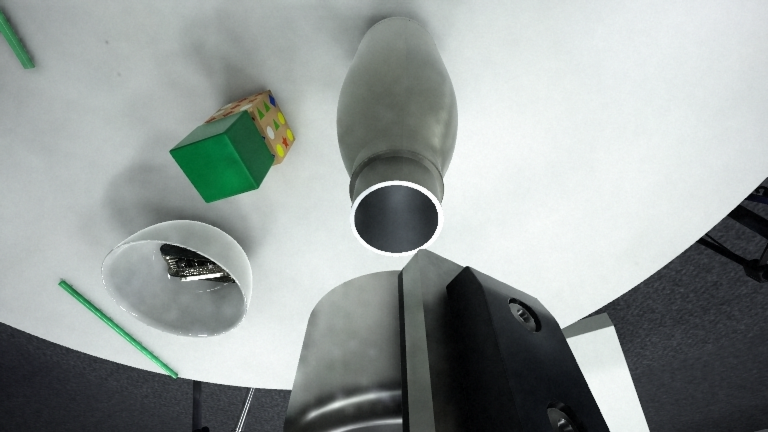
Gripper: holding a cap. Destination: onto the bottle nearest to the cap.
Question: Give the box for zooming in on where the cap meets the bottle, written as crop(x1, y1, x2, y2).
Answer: crop(190, 12, 610, 432)
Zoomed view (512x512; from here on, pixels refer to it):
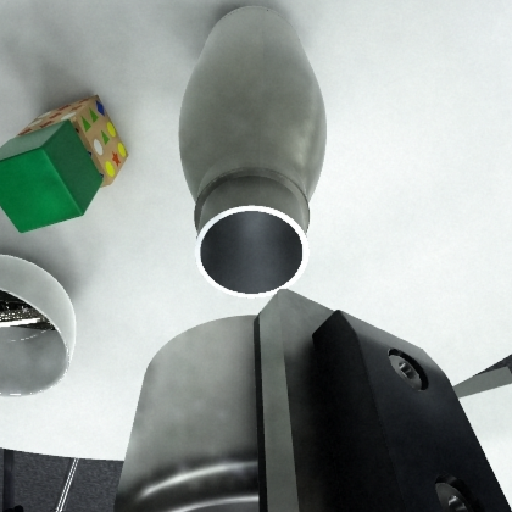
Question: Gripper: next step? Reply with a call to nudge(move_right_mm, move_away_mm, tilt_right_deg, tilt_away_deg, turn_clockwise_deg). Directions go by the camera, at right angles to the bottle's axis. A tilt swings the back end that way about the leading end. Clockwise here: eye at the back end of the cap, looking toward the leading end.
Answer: nudge(-0.9, 8.0, -1, 0, 0)
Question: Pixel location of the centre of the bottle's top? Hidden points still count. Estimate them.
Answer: [251, 255]
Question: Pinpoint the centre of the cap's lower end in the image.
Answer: [255, 388]
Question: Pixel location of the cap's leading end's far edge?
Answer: [255, 449]
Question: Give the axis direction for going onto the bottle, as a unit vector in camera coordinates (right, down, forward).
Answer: [0.03, -0.58, 0.81]
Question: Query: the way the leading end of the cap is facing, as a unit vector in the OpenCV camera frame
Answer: [0.02, -0.58, 0.81]
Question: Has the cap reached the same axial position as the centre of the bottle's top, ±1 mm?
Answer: No
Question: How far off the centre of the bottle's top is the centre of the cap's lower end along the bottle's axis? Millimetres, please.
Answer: 50.5 mm
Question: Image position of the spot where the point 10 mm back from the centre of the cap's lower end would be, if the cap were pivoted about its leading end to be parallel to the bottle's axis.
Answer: [256, 441]
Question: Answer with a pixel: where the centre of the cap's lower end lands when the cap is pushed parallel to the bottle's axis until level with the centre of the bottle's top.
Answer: [254, 231]
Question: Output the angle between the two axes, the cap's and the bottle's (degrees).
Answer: 1 degree
